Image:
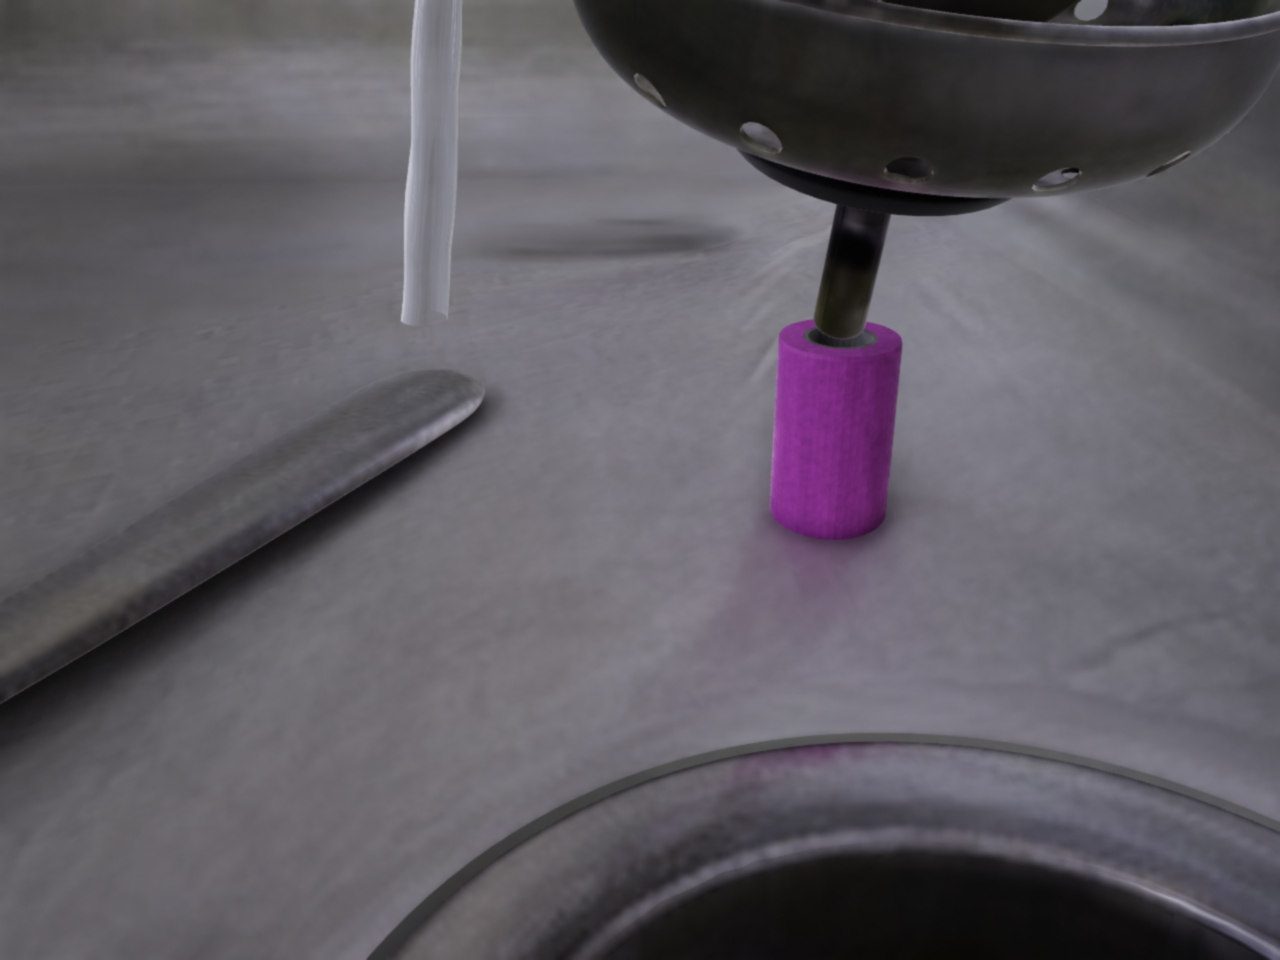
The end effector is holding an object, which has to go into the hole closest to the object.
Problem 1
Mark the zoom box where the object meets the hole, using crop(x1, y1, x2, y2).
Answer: crop(600, 110, 1010, 520)
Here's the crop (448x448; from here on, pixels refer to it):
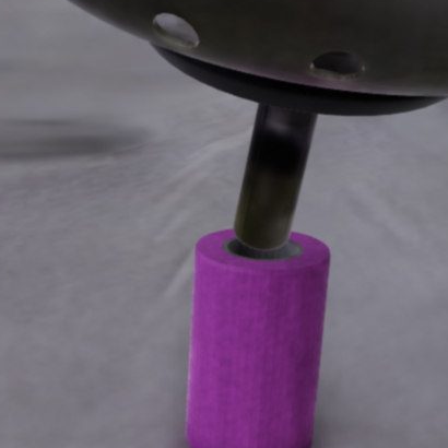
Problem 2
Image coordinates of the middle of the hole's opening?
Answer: (262, 247)
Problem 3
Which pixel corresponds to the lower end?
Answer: (259, 240)
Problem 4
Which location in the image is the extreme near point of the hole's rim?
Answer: (261, 259)
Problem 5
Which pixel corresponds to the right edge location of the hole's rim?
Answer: (298, 249)
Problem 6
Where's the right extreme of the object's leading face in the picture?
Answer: (287, 244)
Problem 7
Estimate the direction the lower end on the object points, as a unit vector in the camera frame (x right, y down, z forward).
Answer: [-0.09, 0.78, 0.62]
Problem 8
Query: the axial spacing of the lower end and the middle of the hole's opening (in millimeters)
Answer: 4.1 mm
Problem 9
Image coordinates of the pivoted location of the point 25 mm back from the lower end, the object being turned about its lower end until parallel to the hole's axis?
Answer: (275, 25)
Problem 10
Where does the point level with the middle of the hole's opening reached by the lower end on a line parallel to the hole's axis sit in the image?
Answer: (257, 272)
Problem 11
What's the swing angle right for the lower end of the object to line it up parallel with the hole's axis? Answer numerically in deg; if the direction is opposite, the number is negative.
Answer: 7
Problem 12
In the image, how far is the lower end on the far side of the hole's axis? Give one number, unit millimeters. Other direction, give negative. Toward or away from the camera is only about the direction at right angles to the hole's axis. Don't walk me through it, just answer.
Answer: -9.4
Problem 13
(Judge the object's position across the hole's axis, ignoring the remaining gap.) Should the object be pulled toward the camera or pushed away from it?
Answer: pushed
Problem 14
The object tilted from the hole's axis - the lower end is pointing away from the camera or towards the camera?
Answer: Away
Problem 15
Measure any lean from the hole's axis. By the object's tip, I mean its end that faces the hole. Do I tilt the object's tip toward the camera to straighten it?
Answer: Yes.
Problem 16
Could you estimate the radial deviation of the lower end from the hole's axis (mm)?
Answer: 9.4 mm
